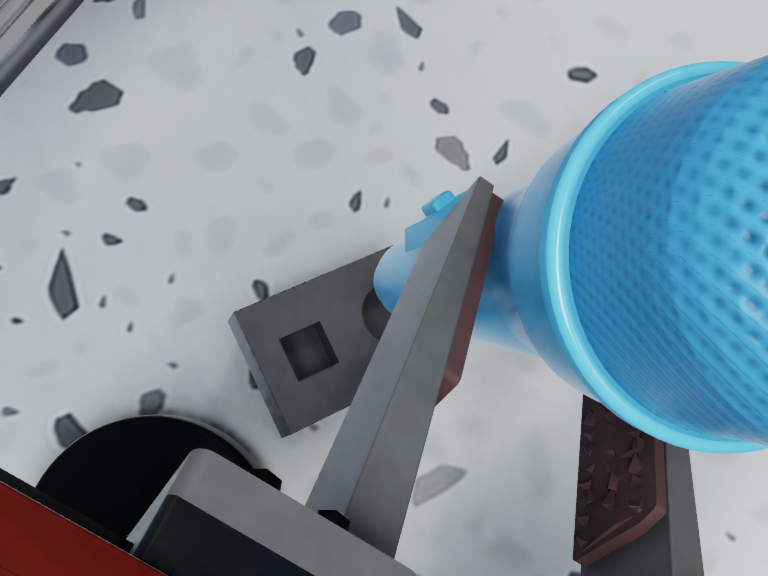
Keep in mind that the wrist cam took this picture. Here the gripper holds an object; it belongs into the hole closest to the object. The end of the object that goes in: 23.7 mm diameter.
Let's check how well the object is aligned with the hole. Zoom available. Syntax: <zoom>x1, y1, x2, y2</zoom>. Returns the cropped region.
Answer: <zoom>290, 240, 460, 410</zoom>
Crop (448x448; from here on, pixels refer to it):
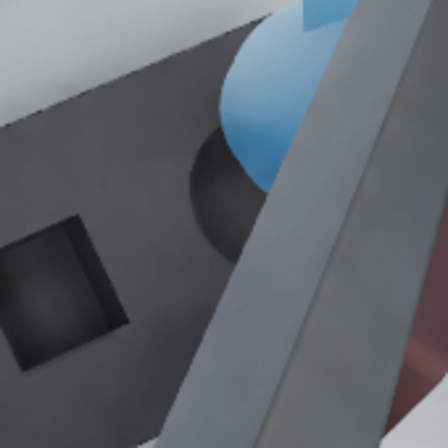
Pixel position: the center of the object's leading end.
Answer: [298, 108]
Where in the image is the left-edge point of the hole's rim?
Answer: [189, 187]
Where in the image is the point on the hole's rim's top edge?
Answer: [269, 112]
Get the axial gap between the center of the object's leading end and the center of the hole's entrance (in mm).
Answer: 39.3
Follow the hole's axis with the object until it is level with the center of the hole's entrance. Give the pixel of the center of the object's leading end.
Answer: [217, 169]
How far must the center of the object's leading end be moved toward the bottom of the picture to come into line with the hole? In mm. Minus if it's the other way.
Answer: 3.1
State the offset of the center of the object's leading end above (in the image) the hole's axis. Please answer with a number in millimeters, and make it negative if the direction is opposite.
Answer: 3.1
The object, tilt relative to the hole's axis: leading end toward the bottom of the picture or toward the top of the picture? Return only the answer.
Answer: up
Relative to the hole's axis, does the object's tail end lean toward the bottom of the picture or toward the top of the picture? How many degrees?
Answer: 13 deg down
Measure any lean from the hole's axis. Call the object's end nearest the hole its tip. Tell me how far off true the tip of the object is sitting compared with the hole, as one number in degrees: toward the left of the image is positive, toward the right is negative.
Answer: -6°
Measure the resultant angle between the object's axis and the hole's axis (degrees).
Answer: 15
